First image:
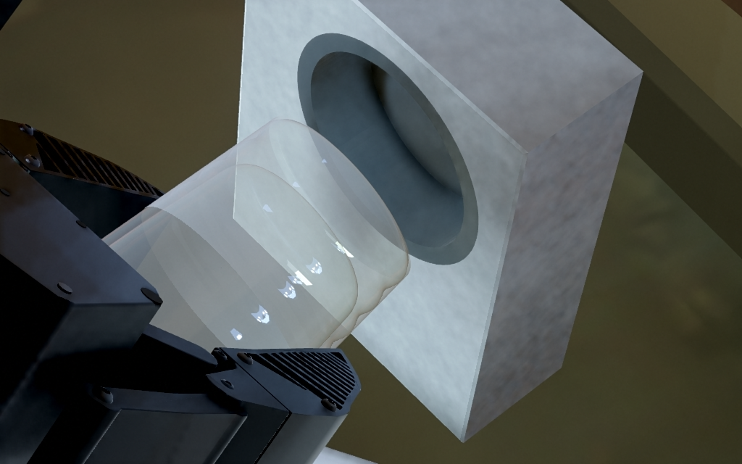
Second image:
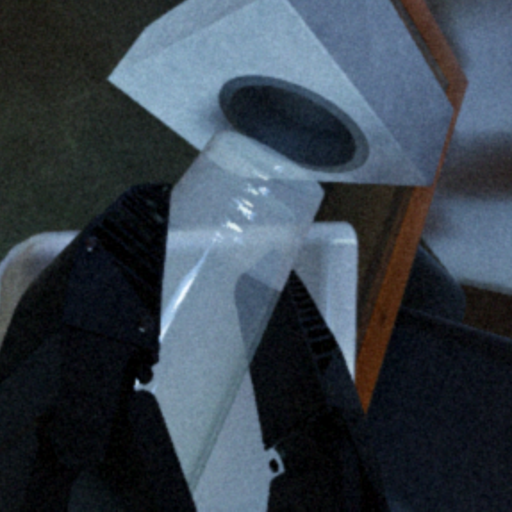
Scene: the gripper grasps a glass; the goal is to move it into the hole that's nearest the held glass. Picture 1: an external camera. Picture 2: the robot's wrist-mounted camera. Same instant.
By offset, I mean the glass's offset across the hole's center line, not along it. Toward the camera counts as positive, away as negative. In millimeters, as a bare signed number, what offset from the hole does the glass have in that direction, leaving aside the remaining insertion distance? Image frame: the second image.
-4

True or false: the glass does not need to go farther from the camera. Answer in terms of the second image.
True

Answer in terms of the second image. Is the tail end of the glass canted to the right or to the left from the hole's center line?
left

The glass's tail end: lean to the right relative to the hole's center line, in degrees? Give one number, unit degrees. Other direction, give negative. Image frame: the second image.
-4.4

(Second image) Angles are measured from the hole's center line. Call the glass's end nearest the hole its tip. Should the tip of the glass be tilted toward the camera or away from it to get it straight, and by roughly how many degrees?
Away from the camera, 8.7°

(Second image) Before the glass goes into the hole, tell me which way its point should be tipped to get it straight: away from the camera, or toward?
Away
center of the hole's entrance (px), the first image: (385, 150)
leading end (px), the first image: (342, 195)
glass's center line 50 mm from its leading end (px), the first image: (185, 328)
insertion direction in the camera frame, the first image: [0.74, -0.51, 0.44]
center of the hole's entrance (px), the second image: (289, 130)
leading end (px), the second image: (269, 163)
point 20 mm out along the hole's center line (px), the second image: (269, 173)
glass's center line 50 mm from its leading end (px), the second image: (202, 277)
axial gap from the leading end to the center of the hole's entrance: 15 mm
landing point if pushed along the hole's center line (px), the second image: (284, 133)
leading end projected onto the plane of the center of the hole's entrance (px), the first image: (387, 164)

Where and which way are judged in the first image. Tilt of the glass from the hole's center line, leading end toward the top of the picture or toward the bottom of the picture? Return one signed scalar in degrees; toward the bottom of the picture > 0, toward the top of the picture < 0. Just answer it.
-5.8

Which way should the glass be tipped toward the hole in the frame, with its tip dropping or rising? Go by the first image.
dropping

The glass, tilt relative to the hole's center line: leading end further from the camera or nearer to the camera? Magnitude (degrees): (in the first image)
nearer, 7.8°

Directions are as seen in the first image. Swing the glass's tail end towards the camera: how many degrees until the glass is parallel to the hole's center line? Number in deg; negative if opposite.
7.8
